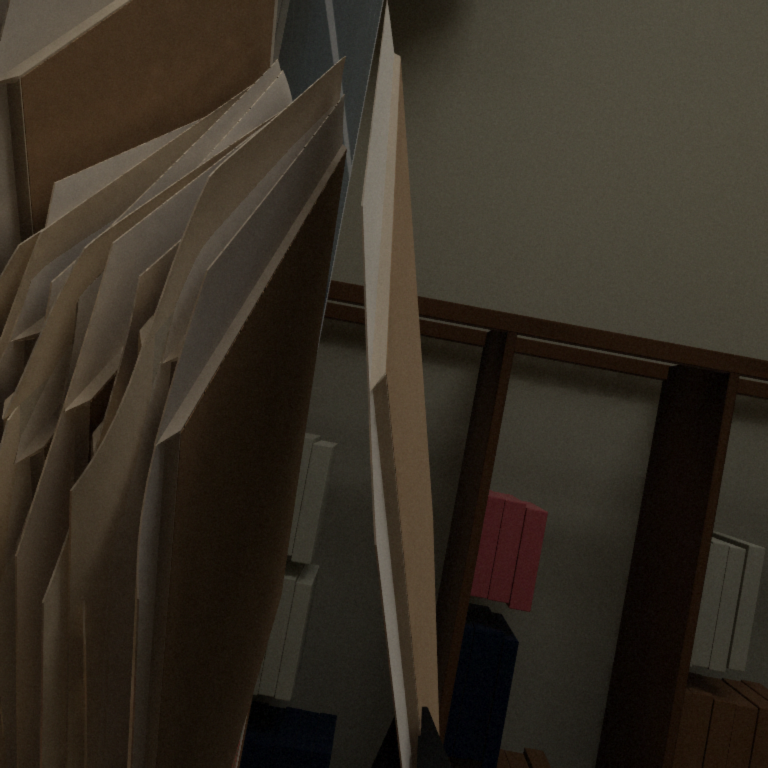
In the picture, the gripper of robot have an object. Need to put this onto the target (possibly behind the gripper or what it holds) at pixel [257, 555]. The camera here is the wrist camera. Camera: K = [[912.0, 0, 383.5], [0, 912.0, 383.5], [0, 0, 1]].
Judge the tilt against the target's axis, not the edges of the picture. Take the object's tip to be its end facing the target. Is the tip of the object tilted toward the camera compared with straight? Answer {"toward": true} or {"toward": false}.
{"toward": false}
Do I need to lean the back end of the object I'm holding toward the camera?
No.
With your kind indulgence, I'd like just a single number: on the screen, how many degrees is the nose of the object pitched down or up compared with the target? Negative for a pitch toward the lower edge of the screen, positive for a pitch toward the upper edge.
-13°
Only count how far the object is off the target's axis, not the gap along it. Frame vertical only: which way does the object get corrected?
Toward the bottom
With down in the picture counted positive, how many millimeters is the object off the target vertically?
-26.1 mm
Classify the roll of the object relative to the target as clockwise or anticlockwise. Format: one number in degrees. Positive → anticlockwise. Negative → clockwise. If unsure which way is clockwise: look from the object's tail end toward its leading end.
6
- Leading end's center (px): x=411, y=482
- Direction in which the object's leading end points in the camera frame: [-1.00, 0.06, 0.07]
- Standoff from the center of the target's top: 36.6 mm
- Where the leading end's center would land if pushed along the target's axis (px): x=275, y=457
